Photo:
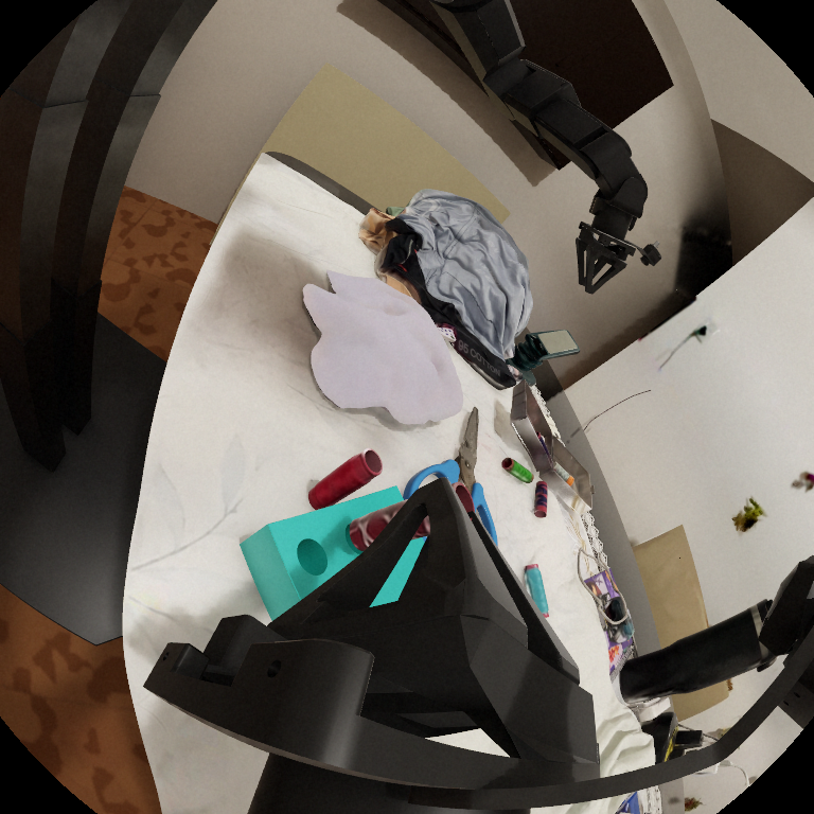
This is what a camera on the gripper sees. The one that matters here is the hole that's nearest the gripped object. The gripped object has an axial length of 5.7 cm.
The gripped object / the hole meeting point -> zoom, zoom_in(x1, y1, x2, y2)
zoom_in(280, 490, 390, 600)
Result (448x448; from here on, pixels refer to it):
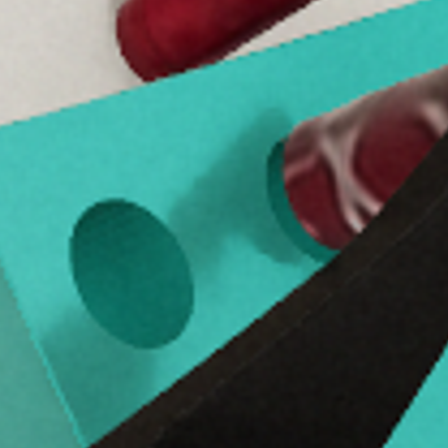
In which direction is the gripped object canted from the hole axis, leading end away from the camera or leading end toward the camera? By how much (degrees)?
Toward, 3°
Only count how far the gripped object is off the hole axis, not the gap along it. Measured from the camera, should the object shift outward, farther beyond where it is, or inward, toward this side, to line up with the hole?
Outward
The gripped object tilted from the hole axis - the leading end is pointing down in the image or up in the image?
Up
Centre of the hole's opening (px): (319, 198)
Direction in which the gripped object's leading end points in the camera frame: [-0.74, 0.43, 0.52]
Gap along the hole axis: 10.3 mm
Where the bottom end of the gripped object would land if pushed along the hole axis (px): (275, 209)
